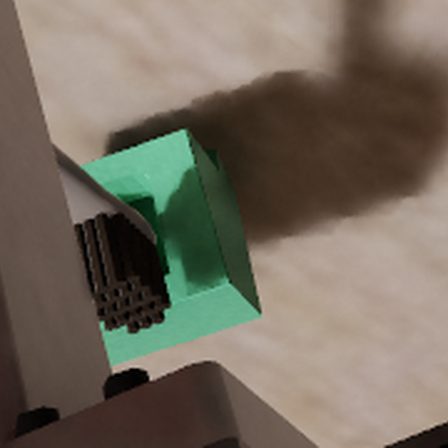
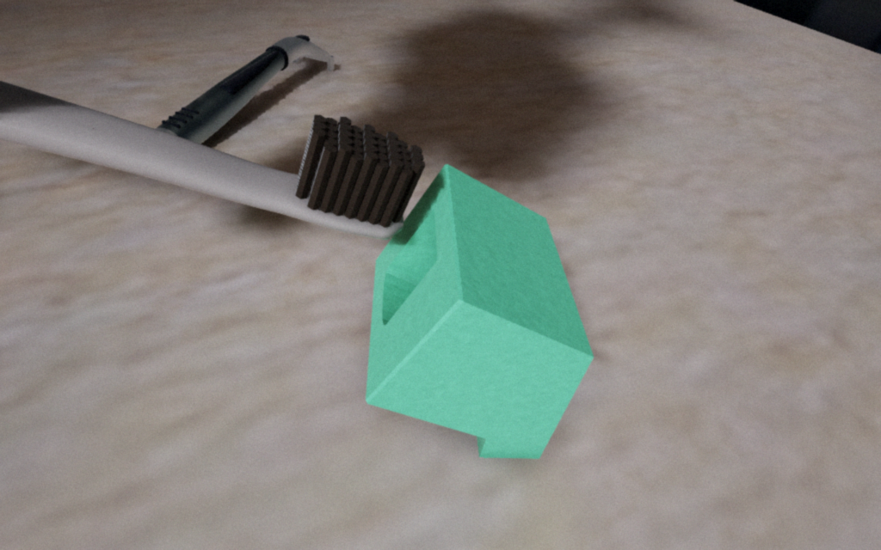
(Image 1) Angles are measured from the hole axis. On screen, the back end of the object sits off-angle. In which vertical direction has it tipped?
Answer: Up
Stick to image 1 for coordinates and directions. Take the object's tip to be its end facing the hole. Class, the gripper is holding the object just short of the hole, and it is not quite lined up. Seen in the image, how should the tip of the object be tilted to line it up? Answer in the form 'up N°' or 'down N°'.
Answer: up 8°
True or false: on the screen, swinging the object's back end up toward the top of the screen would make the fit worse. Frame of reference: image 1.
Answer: True
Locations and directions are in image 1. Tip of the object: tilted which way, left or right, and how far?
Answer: 7° to the right
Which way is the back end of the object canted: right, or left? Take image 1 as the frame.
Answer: It's canted left.
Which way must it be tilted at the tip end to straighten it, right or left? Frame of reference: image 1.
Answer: left
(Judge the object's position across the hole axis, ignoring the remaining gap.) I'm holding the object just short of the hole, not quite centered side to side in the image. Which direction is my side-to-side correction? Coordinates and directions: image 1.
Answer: Leftward.
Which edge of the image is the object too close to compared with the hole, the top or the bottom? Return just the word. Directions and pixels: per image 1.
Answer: bottom
